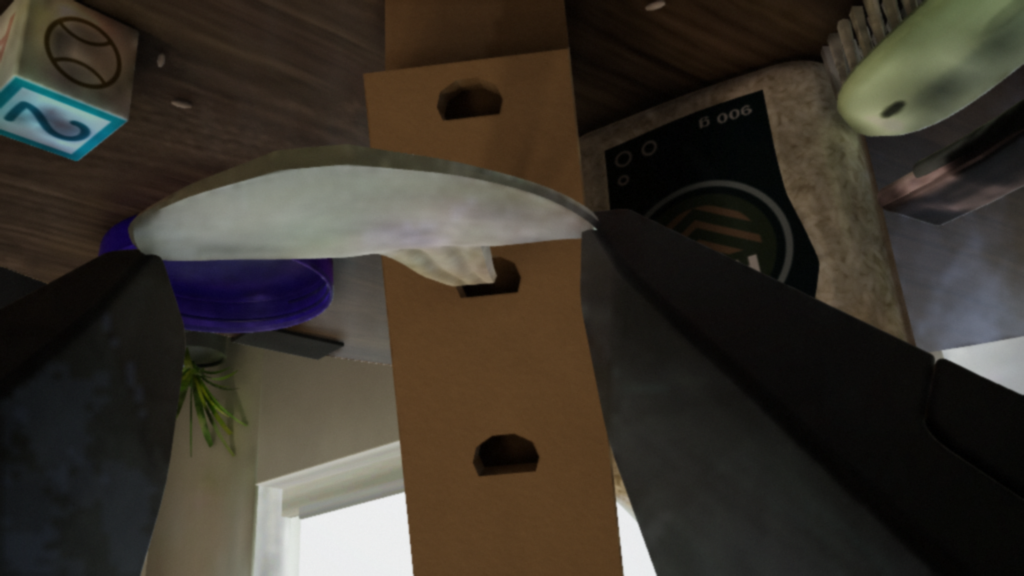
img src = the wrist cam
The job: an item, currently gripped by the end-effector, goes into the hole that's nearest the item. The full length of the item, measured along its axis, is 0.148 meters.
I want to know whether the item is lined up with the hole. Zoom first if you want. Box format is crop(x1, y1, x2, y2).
crop(410, 190, 560, 340)
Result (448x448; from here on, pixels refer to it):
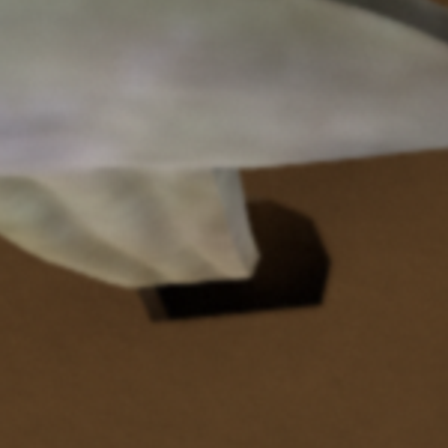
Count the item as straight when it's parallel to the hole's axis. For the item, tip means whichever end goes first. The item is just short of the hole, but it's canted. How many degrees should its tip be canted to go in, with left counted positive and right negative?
-3.0°
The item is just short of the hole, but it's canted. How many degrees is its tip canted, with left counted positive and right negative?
+3.0°
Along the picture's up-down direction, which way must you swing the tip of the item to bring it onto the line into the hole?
Upward
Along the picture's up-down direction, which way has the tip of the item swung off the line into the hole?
Downward
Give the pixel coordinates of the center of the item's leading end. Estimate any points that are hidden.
[189, 259]
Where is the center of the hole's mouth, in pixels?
[230, 255]
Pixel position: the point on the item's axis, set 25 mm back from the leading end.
[163, 240]
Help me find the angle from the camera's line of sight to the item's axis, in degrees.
4.8
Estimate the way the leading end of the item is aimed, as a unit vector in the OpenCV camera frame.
[0.03, 0.04, 1.00]
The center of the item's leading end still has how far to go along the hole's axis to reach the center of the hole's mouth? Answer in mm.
Unclear from nearly end-on: about 5 to 28 mm. A side view would help.
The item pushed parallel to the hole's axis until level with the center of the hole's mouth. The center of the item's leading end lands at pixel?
[209, 262]
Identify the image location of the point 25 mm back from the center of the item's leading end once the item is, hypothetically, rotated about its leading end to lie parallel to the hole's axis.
[142, 253]
